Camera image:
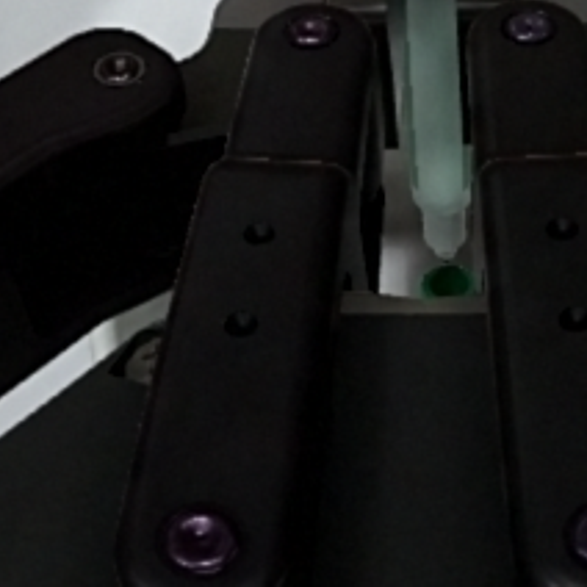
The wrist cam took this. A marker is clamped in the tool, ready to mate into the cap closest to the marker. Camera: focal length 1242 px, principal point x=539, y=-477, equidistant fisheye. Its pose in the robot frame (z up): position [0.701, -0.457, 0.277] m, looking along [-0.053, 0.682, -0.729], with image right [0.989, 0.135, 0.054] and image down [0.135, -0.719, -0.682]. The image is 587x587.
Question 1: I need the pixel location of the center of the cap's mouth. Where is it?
x=449, y=284
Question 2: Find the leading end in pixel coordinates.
x=446, y=261
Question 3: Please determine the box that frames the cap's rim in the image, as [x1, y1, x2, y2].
[428, 269, 469, 299]
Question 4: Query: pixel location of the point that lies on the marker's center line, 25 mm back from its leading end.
x=441, y=179
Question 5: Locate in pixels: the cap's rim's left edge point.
x=428, y=284
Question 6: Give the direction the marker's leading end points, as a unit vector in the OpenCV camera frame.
[-0.02, 0.92, 0.39]
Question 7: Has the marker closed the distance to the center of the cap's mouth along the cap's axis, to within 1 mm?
no
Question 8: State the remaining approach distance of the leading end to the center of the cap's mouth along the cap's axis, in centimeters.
0.40 cm
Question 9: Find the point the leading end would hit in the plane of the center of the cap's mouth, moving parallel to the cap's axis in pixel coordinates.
x=447, y=275
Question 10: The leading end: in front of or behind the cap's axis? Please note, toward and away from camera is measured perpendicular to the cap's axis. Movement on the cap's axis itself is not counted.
behind
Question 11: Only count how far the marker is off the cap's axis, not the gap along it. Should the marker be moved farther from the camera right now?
No
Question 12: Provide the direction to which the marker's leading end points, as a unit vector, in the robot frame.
[0.09, -0.40, -0.91]
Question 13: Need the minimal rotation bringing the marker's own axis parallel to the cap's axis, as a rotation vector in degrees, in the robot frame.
[-8, -1, 0]
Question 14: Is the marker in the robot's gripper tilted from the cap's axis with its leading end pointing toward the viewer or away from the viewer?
away
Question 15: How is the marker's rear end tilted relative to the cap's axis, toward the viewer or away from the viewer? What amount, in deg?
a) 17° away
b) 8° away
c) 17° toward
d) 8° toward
d
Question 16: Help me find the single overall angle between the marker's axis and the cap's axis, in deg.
8
